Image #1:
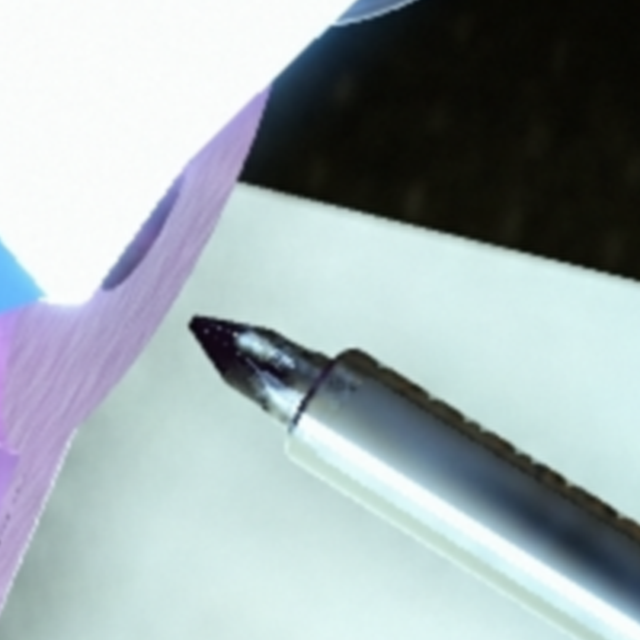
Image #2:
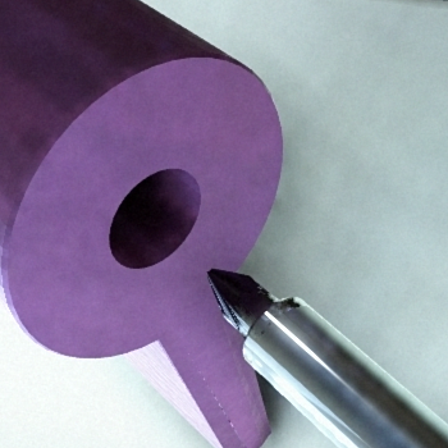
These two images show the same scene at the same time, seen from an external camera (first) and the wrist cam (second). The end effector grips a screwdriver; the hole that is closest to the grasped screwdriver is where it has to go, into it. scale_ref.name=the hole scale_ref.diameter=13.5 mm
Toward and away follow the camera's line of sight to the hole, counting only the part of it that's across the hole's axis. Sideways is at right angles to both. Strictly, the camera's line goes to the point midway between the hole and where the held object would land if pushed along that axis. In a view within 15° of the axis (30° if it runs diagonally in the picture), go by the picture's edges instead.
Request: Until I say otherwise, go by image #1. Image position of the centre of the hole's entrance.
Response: (146, 206)

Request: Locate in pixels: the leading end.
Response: (191, 320)

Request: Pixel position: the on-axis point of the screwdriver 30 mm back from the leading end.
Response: (537, 537)

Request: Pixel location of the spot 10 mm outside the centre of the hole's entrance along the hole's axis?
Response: (265, 268)

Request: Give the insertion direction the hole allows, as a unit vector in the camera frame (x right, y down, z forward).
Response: [-0.86, -0.45, 0.24]

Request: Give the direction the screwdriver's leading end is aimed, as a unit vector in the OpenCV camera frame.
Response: [-0.82, -0.53, 0.22]

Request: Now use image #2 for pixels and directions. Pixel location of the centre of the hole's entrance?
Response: (156, 220)

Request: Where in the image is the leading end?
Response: (209, 272)

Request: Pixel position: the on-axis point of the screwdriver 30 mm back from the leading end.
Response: (392, 436)

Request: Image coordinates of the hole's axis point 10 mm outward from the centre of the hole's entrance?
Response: (209, 263)

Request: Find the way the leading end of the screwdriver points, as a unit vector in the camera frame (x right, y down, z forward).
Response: [-0.62, -0.60, 0.50]

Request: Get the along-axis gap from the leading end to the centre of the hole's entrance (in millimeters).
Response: 6.0 mm

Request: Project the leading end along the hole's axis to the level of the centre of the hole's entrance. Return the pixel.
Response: (179, 247)

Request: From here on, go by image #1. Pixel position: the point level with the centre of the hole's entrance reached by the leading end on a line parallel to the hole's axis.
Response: (121, 283)

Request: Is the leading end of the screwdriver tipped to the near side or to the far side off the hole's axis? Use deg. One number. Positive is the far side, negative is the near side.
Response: -1

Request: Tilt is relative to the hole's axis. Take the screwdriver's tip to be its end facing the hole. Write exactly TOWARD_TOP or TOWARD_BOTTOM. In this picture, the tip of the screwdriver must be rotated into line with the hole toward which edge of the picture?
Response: TOWARD_BOTTOM

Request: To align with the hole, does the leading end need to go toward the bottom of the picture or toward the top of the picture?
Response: up

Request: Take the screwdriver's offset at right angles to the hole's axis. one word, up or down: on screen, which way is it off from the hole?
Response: down

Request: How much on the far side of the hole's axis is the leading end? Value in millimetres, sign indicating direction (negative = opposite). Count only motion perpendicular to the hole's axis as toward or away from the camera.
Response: 3.5

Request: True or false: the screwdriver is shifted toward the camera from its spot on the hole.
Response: False

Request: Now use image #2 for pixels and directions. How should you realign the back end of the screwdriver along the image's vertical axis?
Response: Tilt it up

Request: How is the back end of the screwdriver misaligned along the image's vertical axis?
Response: Tilted down
